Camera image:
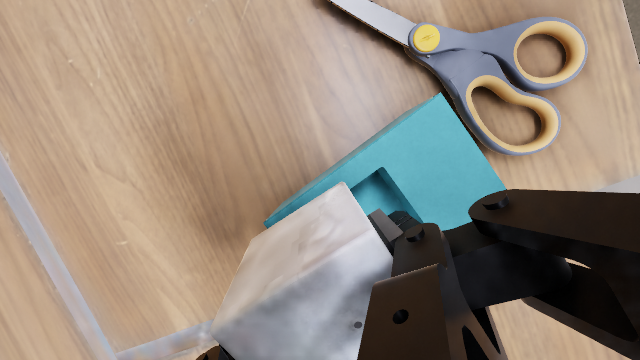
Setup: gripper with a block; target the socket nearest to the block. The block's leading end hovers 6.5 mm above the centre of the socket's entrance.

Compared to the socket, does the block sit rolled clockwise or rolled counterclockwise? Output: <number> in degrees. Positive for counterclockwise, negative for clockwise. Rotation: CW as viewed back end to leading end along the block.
-4
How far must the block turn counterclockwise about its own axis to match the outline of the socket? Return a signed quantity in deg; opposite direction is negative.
4
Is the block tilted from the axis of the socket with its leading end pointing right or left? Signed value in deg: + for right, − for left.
-4
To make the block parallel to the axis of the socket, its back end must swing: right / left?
Left
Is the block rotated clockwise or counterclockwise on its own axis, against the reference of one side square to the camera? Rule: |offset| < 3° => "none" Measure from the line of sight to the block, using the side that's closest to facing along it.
Counterclockwise
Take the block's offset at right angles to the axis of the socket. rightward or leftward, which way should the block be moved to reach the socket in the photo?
rightward
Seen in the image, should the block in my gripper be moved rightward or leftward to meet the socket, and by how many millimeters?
Rightward, 23.1 mm
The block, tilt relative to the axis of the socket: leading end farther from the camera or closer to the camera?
Closer
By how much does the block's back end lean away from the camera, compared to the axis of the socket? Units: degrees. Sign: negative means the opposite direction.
8
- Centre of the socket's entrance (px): (369, 241)
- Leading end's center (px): (325, 250)
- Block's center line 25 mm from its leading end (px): (330, 283)
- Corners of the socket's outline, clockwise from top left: (293, 229), (382, 165), (446, 253), (356, 311)
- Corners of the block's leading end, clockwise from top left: (250, 238), (342, 179), (396, 262), (310, 312)
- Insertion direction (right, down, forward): [0.04, -0.11, 0.99]
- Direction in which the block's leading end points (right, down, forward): [-0.06, -0.24, 0.97]
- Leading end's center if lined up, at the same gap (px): (371, 246)
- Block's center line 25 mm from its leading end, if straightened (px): (324, 276)
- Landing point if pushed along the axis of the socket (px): (326, 245)
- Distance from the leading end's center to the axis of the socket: 0.0232 m
